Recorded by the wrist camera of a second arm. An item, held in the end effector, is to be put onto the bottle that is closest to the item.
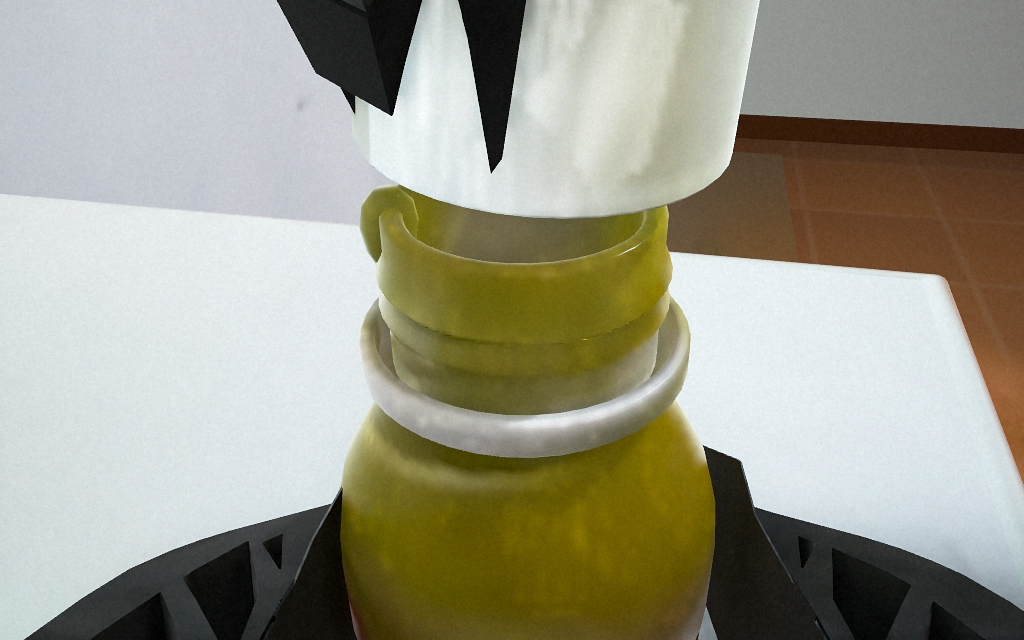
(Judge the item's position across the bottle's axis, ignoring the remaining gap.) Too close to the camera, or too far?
Too close.
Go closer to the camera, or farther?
Farther.
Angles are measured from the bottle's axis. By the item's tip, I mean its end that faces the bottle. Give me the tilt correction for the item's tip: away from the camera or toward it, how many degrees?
Toward the camera, 1.5°
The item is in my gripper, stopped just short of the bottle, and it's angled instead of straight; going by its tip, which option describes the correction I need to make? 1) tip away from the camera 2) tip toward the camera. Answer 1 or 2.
2
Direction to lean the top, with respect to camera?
Away from the camera.
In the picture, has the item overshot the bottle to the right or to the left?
It has overshot to the right.
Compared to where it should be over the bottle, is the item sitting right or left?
right
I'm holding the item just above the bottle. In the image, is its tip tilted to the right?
No
